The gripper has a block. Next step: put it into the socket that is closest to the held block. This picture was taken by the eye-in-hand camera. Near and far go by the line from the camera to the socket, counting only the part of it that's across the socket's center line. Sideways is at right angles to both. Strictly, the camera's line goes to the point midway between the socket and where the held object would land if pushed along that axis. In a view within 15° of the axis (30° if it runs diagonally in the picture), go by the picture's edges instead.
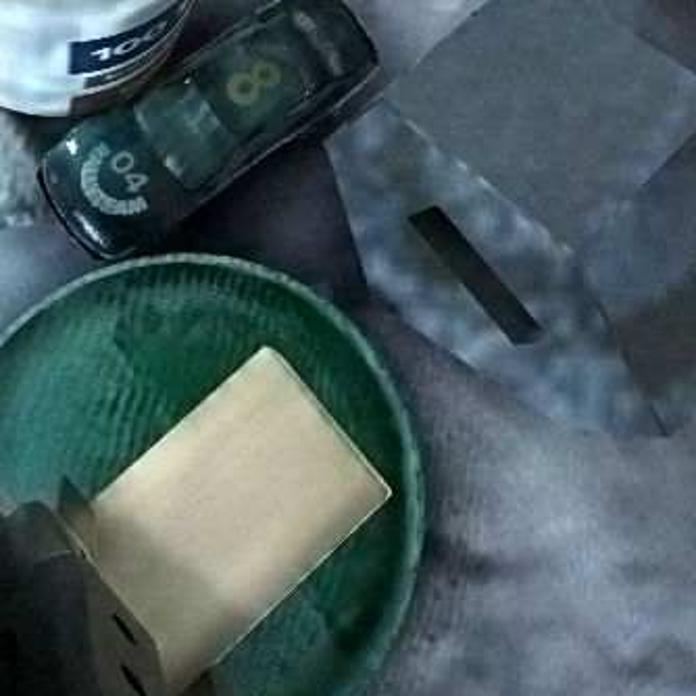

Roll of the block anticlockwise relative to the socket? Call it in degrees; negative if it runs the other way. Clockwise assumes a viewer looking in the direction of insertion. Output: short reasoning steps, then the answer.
Across its leading end, its midline runs from (273, 348) to (391, 493)
Matched to the socket, that would run from (272, 348) to (390, 490)
So it's rolled about 15° anticlockwise
So: 15

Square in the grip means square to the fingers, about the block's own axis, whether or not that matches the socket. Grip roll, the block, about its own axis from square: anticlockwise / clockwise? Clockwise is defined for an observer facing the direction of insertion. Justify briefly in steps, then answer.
Across its leading end, its midline runs from (273, 348) to (391, 493)
Square in the fingers, that would run from (272, 349) to (389, 489)
So it's rolled about 19° anticlockwise
So: Anticlockwise

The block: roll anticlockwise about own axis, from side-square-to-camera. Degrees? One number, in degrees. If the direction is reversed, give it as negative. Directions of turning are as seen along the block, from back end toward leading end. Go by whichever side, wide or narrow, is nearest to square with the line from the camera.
5

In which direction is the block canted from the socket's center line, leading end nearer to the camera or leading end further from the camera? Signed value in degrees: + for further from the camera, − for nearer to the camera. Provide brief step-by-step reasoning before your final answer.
If it were straight, the block would be seen about 81° from end-on
It's seen about 92° from end-on
Its back end leans 92 - 81 = 11° further from the camera, so its leading end points nearer to the camera
So: -11

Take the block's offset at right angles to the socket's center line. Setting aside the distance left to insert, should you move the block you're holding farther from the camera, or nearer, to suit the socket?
Farther

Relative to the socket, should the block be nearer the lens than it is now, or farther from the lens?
Farther
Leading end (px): (331, 419)
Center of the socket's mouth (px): (476, 277)
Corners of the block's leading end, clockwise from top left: (266, 343), (279, 352), (393, 492), (389, 494)
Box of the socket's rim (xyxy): [406, 204, 553, 345]
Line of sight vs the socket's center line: 72 degrees
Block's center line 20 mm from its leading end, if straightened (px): (221, 527)
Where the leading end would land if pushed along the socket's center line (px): (491, 261)
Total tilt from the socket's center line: 11 degrees
